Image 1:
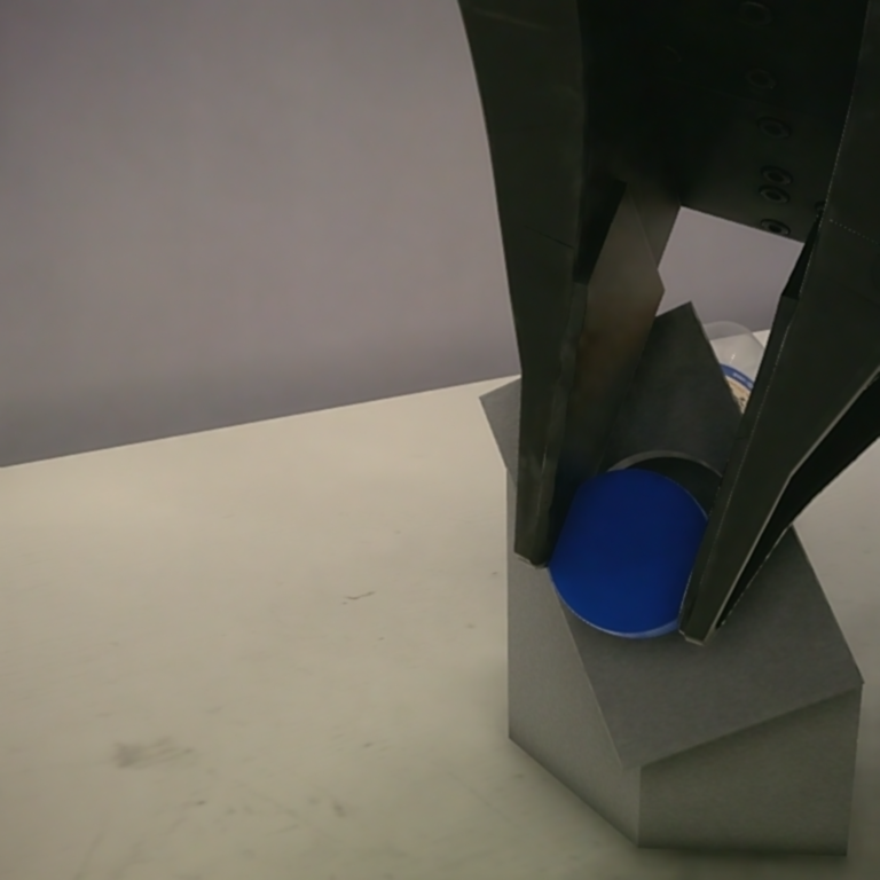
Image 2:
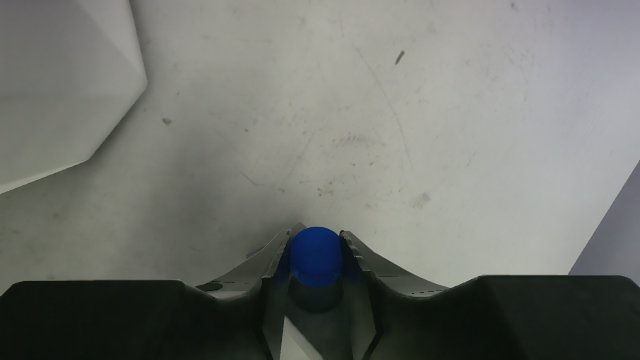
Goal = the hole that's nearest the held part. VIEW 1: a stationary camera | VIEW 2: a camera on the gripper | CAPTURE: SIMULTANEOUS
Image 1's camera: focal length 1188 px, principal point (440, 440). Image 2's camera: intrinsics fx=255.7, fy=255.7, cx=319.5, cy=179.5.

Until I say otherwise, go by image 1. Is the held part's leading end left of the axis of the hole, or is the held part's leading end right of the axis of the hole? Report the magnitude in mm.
left, 3.0 mm
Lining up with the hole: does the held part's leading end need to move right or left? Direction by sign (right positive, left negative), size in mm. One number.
3.0
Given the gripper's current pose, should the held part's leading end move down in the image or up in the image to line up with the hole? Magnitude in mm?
up, 6.2 mm
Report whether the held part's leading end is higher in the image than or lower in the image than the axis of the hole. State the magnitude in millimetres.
lower, 6.2 mm
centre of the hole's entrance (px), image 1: (660, 531)
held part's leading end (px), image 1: (636, 556)
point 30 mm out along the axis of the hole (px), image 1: (636, 512)
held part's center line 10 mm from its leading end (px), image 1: (628, 550)
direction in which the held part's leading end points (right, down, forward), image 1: [0.31, 0.21, 0.93]
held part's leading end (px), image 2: (316, 260)
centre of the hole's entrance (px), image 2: (316, 282)
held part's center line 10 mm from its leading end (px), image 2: (317, 250)
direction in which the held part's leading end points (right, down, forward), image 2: [-0.02, 0.75, 0.66]
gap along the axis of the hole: 12.3 mm
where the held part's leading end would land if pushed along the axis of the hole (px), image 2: (316, 272)
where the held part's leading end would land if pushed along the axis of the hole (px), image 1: (646, 562)
